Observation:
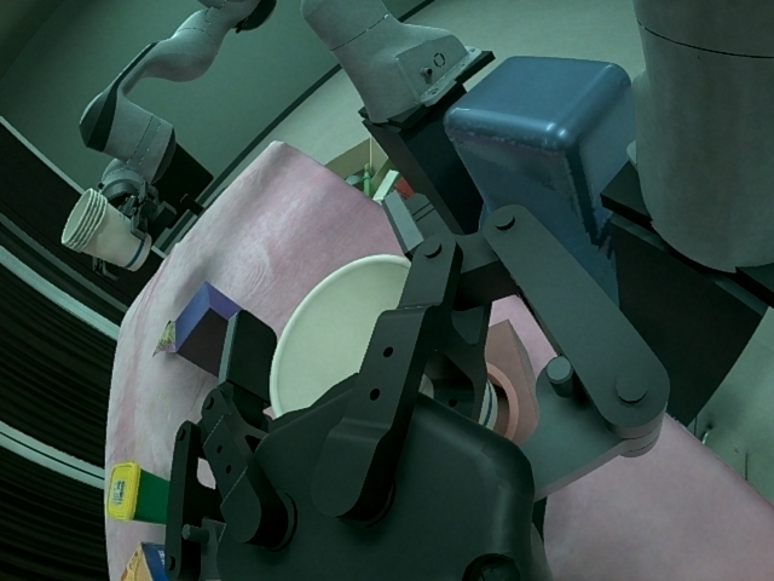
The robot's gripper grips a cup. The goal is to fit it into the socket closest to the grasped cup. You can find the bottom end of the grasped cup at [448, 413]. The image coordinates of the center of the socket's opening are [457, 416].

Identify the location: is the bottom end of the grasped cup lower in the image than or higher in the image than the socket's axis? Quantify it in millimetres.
2.2 mm lower

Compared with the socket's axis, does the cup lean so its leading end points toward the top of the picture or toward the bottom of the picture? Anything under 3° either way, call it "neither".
neither

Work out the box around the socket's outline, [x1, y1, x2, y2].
[409, 366, 509, 469]

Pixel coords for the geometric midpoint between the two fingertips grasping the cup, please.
[320, 269]

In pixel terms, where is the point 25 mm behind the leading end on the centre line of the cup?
[425, 398]

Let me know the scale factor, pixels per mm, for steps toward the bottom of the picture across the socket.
1.7

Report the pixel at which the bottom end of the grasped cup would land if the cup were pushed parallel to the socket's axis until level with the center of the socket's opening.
[459, 419]

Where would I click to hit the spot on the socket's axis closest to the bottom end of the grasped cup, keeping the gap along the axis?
[446, 409]
